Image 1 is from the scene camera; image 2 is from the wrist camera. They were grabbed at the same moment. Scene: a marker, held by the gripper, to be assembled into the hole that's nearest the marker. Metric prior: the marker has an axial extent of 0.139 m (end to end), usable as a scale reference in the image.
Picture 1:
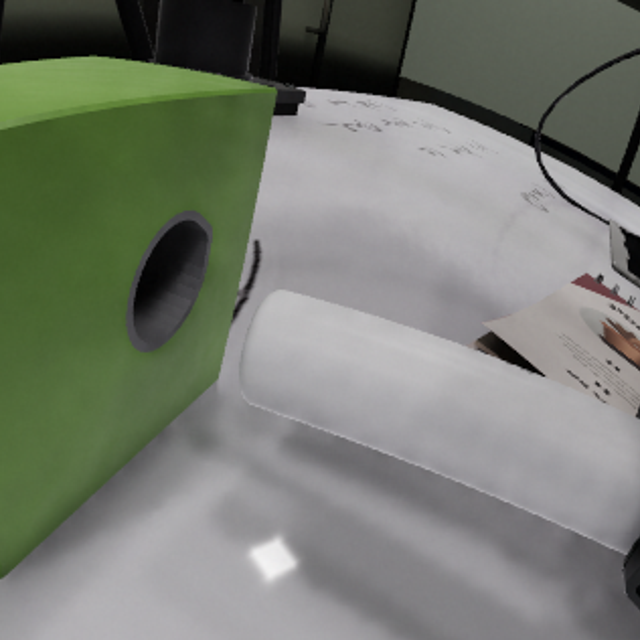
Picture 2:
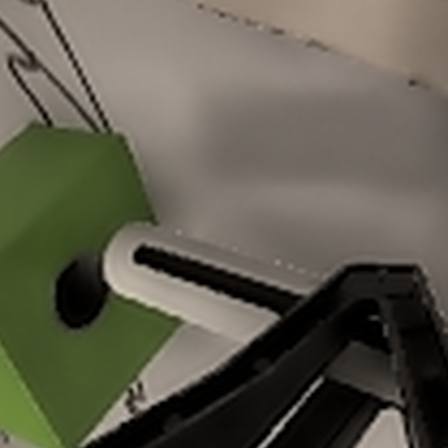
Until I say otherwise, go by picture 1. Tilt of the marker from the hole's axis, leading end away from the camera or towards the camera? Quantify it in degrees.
Away, 1.8°
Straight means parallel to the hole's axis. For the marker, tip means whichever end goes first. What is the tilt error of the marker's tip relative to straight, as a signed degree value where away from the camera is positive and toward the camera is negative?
+1.8°
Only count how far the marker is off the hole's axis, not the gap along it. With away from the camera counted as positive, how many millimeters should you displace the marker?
-9.7 mm
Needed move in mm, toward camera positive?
9.7 mm
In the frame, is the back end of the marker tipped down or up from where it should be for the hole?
up
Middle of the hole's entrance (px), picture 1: [173, 280]
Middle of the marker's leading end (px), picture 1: [258, 344]
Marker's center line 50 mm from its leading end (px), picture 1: [594, 469]
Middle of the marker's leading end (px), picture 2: [129, 257]
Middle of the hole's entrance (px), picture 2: [81, 291]
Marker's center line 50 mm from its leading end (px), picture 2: [307, 319]
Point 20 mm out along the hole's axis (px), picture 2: [147, 310]
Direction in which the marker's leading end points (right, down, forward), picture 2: [-0.74, -0.29, 0.60]
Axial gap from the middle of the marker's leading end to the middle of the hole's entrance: 11.5 mm
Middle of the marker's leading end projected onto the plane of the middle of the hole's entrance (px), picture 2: [92, 249]
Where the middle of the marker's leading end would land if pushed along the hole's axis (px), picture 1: [190, 313]
